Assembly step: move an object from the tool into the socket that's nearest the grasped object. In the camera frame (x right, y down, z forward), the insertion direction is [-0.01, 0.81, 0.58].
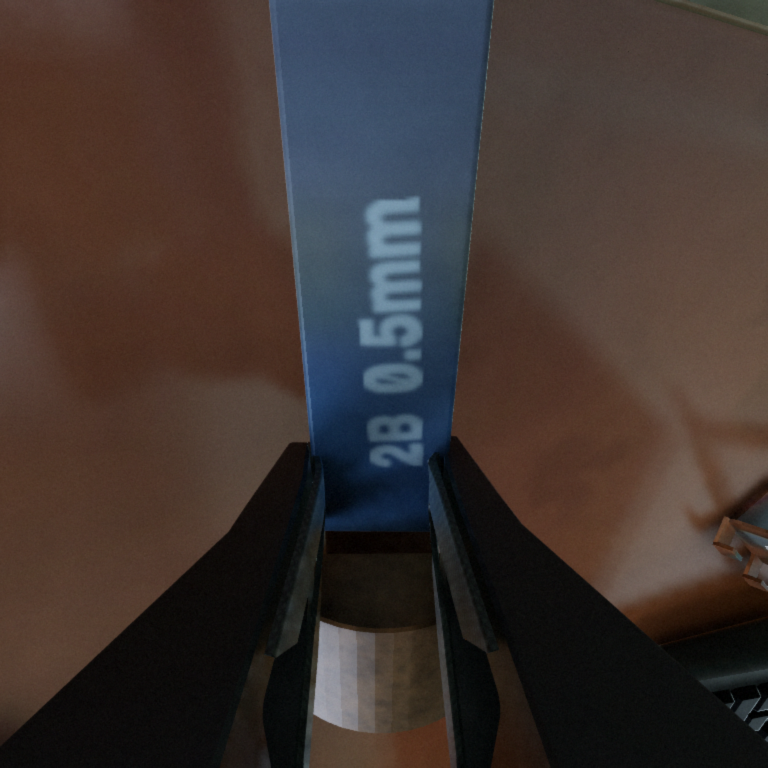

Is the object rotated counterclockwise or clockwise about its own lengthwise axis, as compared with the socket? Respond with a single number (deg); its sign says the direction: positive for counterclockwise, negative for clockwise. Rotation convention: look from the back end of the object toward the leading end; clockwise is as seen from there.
-1
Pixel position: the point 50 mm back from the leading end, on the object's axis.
(381, 295)
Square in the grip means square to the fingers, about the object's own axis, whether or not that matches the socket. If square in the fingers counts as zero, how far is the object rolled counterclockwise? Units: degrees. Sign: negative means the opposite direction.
-1
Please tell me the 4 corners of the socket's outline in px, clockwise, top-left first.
(323, 499), (439, 498), (445, 553), (320, 553)
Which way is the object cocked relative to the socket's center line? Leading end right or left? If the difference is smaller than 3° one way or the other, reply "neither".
neither
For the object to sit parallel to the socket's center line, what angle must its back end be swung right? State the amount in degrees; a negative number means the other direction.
0
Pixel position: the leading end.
(380, 502)
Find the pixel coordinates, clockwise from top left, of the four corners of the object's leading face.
(322, 473), (438, 474), (441, 533), (318, 532)
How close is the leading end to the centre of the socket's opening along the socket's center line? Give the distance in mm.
6.2 mm
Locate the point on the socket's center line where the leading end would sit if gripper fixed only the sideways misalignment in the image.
(382, 502)
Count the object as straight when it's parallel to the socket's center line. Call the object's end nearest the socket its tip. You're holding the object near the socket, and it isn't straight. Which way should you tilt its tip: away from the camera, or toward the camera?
toward
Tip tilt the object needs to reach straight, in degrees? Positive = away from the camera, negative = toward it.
-9°
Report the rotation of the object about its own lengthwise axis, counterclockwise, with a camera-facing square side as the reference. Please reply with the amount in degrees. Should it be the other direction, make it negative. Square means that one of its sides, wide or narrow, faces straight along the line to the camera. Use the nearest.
-1
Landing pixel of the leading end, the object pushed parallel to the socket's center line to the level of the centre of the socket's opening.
(380, 525)
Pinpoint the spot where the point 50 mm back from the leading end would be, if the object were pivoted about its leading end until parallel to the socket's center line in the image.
(382, 268)
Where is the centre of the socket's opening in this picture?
(382, 525)
